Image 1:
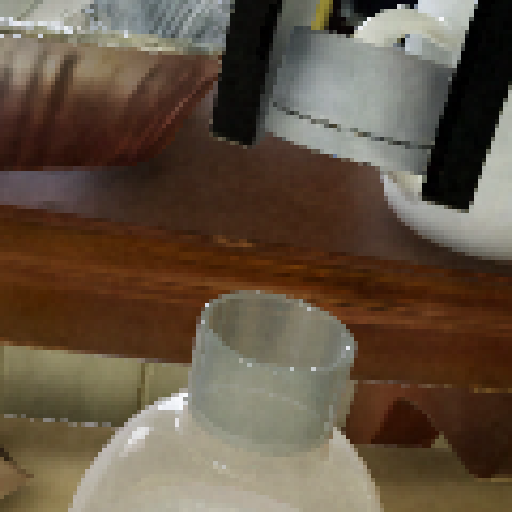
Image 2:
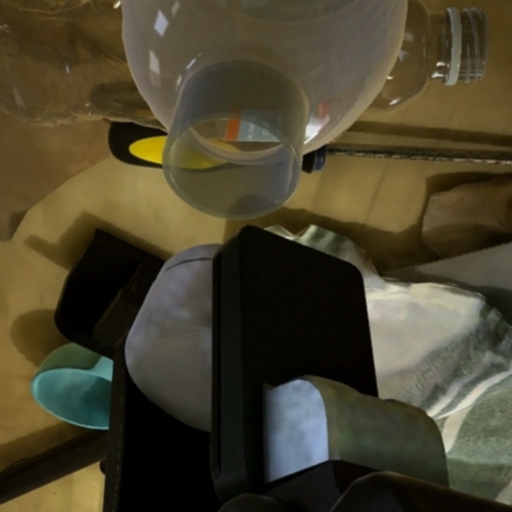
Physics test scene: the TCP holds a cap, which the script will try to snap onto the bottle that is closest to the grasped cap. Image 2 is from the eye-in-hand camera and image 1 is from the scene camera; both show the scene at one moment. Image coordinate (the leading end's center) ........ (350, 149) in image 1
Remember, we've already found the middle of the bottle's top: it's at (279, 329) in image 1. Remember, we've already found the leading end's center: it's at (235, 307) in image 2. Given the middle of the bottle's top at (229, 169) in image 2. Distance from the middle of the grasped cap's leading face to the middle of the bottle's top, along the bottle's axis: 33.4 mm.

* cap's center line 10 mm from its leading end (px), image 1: (369, 82)
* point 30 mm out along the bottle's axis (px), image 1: (324, 156)
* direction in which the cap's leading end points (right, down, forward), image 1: [-0.28, 0.94, 0.18]
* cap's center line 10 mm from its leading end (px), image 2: (216, 354)
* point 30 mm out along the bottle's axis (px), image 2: (204, 292)
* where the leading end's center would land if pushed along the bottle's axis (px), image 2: (259, 167)
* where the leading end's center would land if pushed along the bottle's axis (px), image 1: (297, 347)
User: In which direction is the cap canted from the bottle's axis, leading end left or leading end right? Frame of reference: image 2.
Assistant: right
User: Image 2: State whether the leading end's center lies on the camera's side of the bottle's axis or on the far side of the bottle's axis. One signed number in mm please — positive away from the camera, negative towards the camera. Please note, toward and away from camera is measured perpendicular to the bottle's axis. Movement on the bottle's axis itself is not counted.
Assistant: -2
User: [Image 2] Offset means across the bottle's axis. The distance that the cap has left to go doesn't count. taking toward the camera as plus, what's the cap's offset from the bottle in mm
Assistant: +2 mm
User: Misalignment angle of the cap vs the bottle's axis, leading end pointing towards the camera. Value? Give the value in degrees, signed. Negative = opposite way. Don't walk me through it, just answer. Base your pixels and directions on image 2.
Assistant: -3
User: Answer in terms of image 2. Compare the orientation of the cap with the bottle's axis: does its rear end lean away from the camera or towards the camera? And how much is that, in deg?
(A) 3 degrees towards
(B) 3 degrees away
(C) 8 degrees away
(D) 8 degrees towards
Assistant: A
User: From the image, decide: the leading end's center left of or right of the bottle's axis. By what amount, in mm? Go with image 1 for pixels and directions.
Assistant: 4 mm right
